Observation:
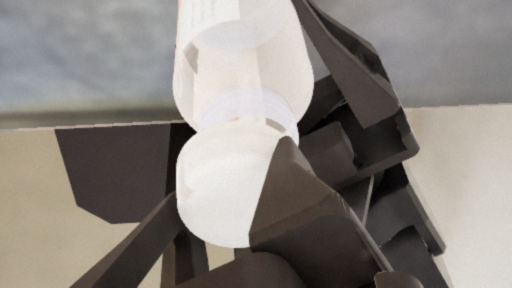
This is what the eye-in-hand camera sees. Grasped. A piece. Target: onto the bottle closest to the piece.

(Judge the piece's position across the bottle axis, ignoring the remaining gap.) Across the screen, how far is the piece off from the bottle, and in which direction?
4.4 mm to the left
